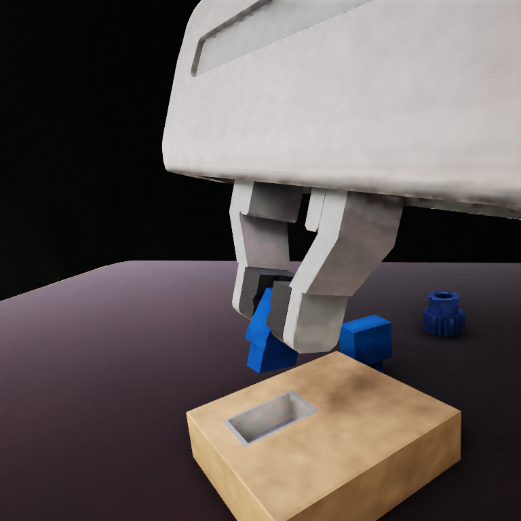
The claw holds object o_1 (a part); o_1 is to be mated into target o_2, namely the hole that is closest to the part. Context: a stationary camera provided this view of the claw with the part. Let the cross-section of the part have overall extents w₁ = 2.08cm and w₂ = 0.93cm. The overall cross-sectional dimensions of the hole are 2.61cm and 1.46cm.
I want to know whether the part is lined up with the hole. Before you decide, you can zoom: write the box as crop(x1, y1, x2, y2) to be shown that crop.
crop(210, 300, 400, 490)
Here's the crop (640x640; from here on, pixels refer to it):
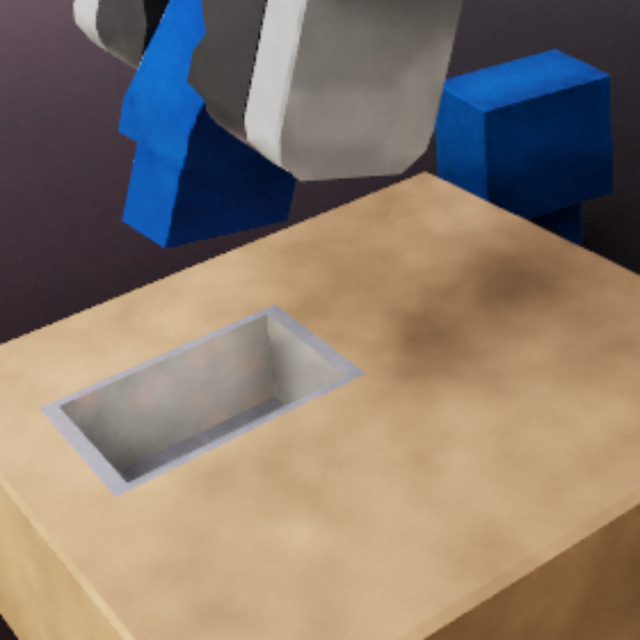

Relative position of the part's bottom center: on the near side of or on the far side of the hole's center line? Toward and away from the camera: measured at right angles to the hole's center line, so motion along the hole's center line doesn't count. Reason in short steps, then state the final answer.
Bottom at (207, 220), hole at (203, 390)
Gap along the axis ≈ 17.4 mm
Pushed straight in, it lands at (223, 377)
Its miss has a component of 11.2 px to the far side
Scale that way ≈ 5.87 px/mm
Offset = 11.2 / 5.87 = 1.9 mm
=> far side

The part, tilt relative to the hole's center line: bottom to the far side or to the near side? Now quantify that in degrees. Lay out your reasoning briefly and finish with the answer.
If it were straight, the part would be seen about 63° from end-on
It's seen about 68° from end-on
Its upper end leans 68 - 63 = 5° to the far side, so its bottom points to the near side
=> 5° to the near side

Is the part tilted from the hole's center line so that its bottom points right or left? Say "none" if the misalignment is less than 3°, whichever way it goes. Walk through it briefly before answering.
Bottom at (207, 220)
10 mm back along its center line: (226, 125)
If it were straight, that would be at (197, 127)
The difference has a component of 29.3 px right
At about 10.25 px/mm, that's 29.3 / 10.25 = 2.9 mm
Its upper end leans asin(2.9 / 10) = 17° that way, so its bottom points left
=> left

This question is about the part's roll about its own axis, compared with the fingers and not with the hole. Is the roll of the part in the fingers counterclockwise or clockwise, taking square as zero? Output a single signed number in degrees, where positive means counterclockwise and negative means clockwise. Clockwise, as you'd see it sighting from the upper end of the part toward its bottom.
12

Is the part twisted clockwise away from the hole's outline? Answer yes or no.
No

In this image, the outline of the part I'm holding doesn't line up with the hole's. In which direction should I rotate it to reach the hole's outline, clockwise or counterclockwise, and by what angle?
Clockwise, 12°.
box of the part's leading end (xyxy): [120, 195, 289, 249]
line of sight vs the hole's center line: 56°
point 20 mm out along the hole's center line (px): (184, 208)
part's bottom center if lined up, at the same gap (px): (186, 232)
